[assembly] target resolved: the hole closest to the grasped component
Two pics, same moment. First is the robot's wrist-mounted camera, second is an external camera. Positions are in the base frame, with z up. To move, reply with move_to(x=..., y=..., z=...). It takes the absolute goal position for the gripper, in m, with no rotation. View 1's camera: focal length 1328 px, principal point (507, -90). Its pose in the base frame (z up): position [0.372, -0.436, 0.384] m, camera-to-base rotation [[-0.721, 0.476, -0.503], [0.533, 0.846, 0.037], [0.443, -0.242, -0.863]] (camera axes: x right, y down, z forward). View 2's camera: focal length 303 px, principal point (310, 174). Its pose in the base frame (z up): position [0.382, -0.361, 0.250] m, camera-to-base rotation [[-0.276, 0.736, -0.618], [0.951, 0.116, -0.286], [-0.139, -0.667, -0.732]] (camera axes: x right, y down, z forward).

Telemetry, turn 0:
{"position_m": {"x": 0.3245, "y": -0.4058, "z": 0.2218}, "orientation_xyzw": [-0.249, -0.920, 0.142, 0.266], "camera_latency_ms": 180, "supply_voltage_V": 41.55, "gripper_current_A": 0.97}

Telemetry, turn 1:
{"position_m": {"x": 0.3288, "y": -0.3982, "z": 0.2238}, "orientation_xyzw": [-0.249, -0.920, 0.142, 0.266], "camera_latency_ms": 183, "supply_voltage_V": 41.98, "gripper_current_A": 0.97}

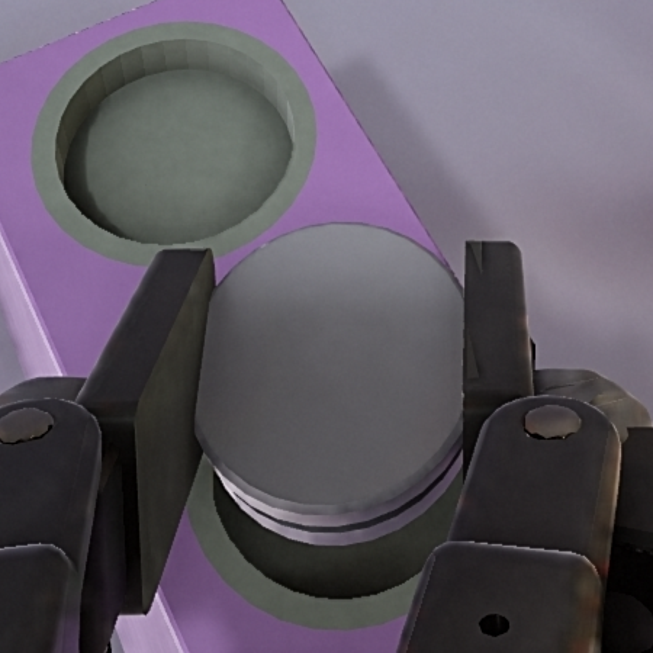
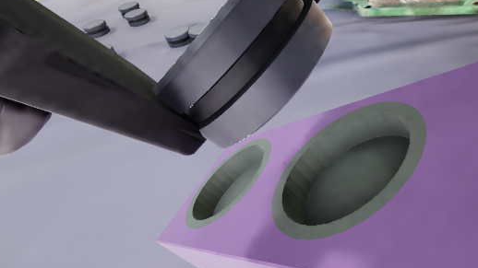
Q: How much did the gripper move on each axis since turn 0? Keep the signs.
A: {"x": 0.0043, "y": 0.0076, "z": 0.0020}

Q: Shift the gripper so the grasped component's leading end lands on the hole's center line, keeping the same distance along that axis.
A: move_to(x=0.3267, y=-0.3990, z=0.2233)
